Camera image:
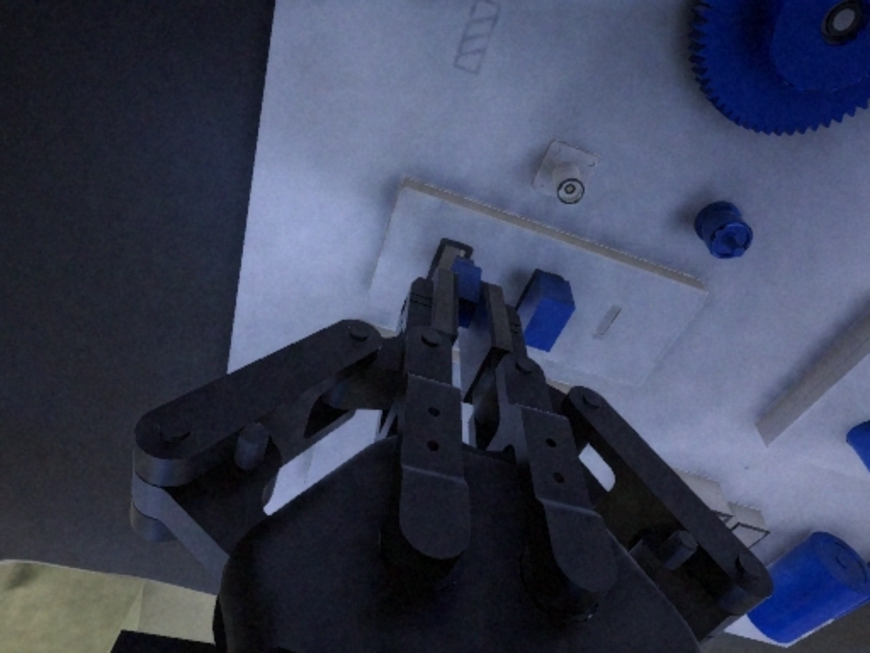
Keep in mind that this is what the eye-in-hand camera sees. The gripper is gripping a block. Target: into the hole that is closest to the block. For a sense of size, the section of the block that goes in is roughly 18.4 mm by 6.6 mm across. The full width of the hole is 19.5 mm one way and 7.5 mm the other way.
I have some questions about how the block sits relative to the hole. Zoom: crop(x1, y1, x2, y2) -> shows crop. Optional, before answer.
crop(360, 220, 530, 390)
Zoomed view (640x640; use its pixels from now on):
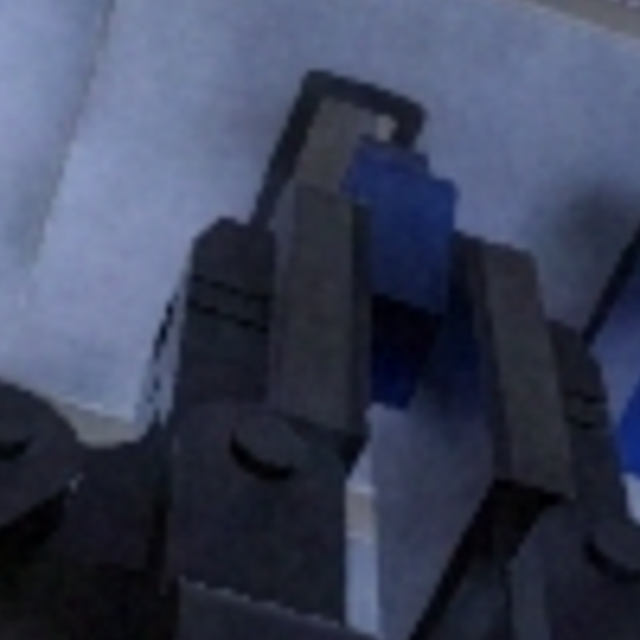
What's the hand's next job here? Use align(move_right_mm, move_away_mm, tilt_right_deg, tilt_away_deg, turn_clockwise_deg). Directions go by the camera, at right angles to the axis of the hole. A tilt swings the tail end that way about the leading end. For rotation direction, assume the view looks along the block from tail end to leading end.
align(-3.6, -1.0, -5, 10, 0)
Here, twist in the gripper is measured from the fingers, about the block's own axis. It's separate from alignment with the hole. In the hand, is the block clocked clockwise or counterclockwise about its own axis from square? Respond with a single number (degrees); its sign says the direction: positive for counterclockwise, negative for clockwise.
1.0
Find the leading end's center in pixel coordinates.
(361,229)
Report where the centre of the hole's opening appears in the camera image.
(327,190)
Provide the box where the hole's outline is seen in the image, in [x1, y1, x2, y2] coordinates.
[259, 94, 398, 280]
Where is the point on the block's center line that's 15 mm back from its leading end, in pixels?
(369,294)
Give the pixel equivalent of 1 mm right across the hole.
10.3
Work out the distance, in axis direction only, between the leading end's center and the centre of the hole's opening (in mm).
5
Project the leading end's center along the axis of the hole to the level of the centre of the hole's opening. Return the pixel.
(363,203)
